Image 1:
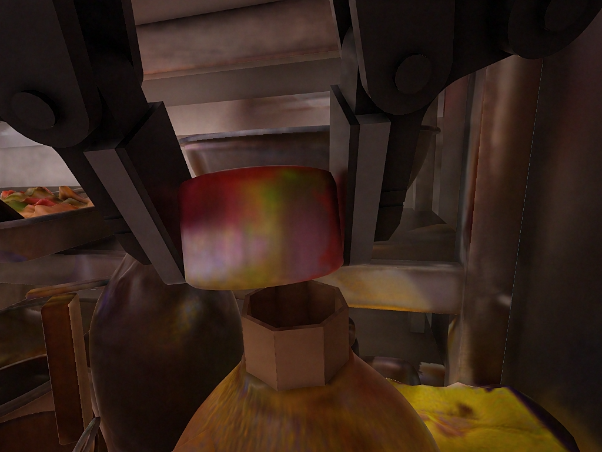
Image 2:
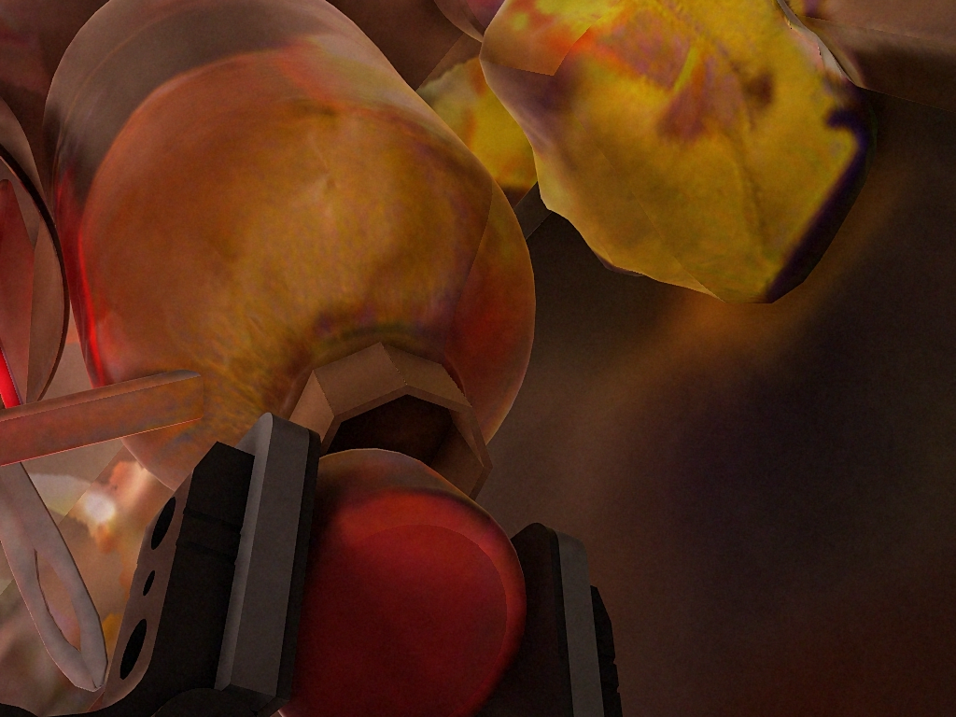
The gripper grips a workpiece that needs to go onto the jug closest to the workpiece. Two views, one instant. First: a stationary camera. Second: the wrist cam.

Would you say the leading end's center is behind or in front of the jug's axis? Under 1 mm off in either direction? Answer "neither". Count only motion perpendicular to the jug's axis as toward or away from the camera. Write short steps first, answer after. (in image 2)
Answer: Image 2: leading end at (354, 567), jug at (400, 474)
Image 1: leading end at (267, 273), jug at (294, 300)
Let g be the gap along the axis, d the offset away from image 2's camera, and s the offset to the right in image 2
s ≈ -11.8 mm
In image 2 it looks 8.5 mm out along the axis: 0.55 g + 0.83 d + 0.05 s = 8.5
In image 1 it looks 6.5 mm out along the axis: 0.89 g - 0.3 d + 0.35 s = 6.5
Solving: g = 12.8 mm, d = 2.5 mm
Answer: behind
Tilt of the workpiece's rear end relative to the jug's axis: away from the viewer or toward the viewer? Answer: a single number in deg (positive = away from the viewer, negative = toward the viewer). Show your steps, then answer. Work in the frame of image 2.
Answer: If it were straight, the workpiece would be seen about 37° from end-on
It's seen about 28° from end-on
Its rear end leans 37 - 28 = 9° toward the viewer, so its leading end points away from the viewer
Answer: -9
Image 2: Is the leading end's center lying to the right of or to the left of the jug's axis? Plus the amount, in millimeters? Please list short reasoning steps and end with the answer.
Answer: Leading end at (354, 567), jug at (400, 474)
Gap along the axis ≈ 12.9 mm
Pushed straight on, it lands at (335, 520)
Its miss has a component of 78.1 px to the left
Scale that way ≈ 6.59 px/mm
Offset = 78.1 / 6.59 = 11.9 mm
Answer: left, 11.9 mm
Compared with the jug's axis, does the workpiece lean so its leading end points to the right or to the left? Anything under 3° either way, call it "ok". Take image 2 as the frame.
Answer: left
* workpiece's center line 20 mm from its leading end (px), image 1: (259, 187)
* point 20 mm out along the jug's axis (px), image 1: (290, 231)
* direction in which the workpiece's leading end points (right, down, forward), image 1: [0.09, 1.00, 0.01]
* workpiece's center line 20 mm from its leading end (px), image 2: (400, 625)
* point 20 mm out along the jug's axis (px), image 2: (438, 546)
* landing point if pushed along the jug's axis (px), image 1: (271, 322)
